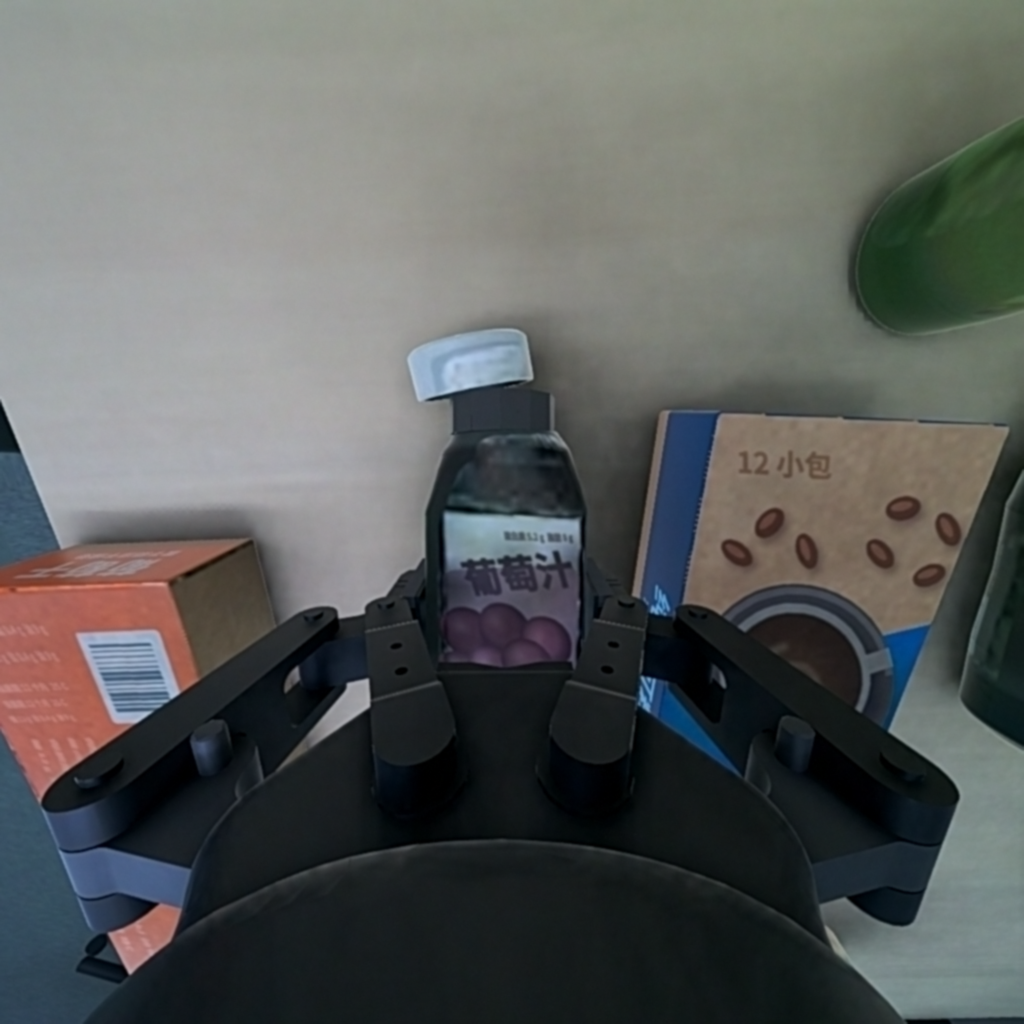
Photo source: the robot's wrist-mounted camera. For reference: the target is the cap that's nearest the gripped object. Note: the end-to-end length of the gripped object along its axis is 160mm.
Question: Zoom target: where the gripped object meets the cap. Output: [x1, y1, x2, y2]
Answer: [300, 240, 710, 650]
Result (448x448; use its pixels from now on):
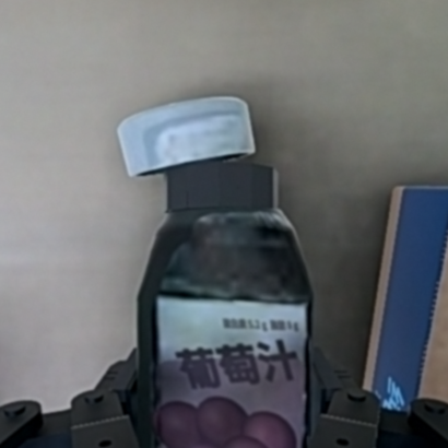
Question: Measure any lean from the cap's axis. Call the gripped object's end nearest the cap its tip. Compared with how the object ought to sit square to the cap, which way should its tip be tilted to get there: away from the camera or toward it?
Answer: Toward it
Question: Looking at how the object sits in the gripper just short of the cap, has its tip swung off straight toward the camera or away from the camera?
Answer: Its tip has swung 8° away from the camera.
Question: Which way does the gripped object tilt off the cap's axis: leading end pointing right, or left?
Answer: Right
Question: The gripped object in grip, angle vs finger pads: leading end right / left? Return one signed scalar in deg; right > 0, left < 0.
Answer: 0
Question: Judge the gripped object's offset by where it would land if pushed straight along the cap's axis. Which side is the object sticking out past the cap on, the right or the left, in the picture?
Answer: right
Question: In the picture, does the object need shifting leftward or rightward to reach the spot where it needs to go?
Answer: It needs shifting leftward.
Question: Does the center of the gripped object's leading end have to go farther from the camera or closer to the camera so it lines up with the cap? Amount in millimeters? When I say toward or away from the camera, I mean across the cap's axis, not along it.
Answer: Can't tell exactly from this view: somewhere between 3.0 mm farther and 25.0 mm farther. I'd look again from closer, or from another side.
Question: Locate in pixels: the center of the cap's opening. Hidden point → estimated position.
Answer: (192, 164)
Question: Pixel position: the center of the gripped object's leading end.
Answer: (220, 172)
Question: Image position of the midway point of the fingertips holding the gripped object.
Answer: (226, 374)
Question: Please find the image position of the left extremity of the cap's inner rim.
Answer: (136, 175)
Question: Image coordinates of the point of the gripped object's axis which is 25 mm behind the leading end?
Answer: (221, 249)
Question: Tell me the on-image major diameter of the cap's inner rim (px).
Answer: 115
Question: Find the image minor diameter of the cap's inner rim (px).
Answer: 7
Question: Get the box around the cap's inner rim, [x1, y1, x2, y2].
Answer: [135, 152, 248, 175]
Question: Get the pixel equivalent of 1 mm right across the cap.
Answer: 3.0
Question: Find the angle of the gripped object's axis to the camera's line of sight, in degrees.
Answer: 80
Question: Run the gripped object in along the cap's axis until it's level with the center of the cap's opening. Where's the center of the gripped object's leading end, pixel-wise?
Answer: (218, 158)
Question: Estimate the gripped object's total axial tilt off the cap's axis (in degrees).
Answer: 13
